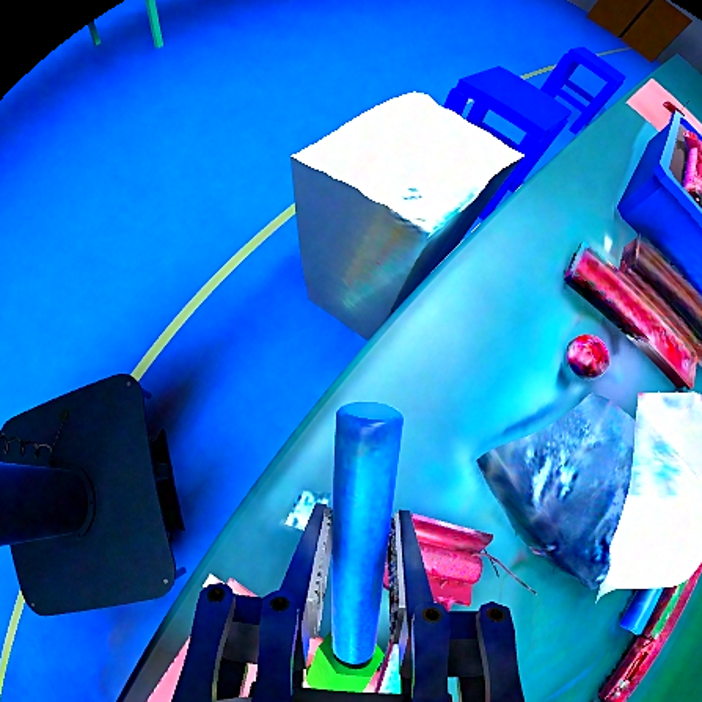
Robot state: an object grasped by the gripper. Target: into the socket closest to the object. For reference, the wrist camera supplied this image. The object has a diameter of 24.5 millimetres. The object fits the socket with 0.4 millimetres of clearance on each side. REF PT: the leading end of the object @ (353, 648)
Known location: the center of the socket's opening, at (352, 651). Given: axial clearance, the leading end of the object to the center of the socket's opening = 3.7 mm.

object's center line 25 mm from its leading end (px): (355, 622)
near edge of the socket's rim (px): (344, 666)
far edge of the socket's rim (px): (359, 636)
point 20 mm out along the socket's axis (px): (361, 632)
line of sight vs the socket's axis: 38°
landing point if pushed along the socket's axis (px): (352, 651)
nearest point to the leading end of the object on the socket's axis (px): (353, 647)
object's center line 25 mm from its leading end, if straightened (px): (366, 623)
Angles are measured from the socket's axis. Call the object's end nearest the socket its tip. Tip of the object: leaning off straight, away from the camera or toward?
Away
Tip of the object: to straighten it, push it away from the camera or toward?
Toward
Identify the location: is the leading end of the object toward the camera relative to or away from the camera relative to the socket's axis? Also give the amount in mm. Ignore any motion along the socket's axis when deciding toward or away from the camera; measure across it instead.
0 mm
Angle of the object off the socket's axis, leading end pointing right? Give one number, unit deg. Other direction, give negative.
13
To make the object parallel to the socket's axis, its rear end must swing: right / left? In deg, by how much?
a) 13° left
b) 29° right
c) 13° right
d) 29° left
c
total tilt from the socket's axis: 14°
